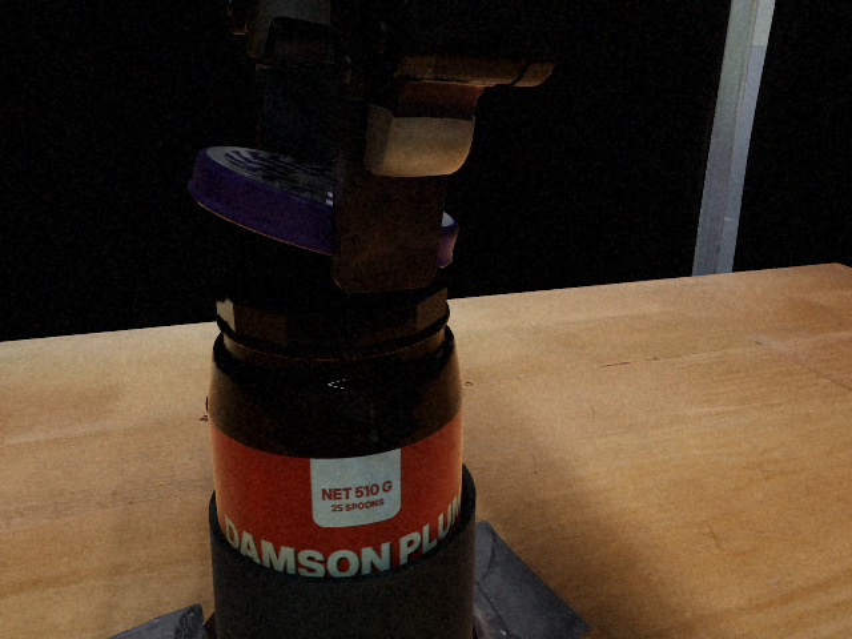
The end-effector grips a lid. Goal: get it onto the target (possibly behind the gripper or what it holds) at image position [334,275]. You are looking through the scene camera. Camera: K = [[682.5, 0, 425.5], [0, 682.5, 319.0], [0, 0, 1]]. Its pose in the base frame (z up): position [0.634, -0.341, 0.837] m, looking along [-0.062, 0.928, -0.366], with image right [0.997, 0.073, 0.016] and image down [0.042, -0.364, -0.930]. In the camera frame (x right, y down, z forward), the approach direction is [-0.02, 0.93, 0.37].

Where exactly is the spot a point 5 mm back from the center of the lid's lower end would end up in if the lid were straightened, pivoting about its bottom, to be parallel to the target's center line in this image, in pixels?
(324, 202)

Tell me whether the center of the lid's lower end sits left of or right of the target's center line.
Left

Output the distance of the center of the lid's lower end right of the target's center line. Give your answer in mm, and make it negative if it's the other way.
-1.9

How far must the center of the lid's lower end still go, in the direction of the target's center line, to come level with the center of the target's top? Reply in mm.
14.8 mm

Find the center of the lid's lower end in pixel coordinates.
(324, 222)

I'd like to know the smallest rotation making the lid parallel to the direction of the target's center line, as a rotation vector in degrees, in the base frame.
[5, -16, 0]

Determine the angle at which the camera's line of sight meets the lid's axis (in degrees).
79°

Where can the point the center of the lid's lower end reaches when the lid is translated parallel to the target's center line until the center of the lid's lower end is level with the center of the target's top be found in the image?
(327, 277)

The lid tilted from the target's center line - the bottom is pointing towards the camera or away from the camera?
Towards

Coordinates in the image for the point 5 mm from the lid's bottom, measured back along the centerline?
(329, 203)

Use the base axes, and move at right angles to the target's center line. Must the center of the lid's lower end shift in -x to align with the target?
No
